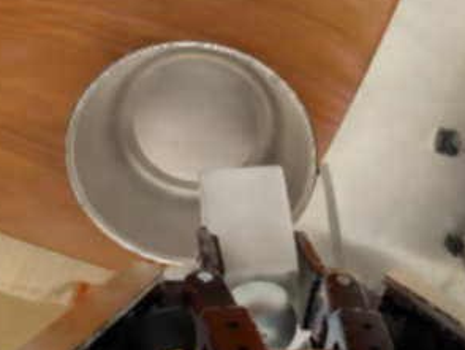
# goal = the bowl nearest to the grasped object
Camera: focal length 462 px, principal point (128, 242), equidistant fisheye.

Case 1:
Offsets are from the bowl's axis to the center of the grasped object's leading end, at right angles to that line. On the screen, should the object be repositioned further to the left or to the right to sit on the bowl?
It should be repositioned further to the left.
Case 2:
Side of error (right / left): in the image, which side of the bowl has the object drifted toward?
Right
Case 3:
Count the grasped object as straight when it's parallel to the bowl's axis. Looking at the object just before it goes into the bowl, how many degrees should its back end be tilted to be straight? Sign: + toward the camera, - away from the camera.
+6°
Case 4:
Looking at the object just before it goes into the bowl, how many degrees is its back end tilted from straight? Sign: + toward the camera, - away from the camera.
-6°
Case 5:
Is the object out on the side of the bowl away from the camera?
Yes
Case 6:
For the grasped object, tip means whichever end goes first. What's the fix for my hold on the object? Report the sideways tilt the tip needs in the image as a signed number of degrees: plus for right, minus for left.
6°
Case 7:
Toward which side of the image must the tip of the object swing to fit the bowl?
Right
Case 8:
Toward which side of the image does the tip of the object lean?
Left
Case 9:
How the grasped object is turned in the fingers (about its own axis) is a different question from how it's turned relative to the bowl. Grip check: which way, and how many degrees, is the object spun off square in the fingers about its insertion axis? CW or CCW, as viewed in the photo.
CCW 8°
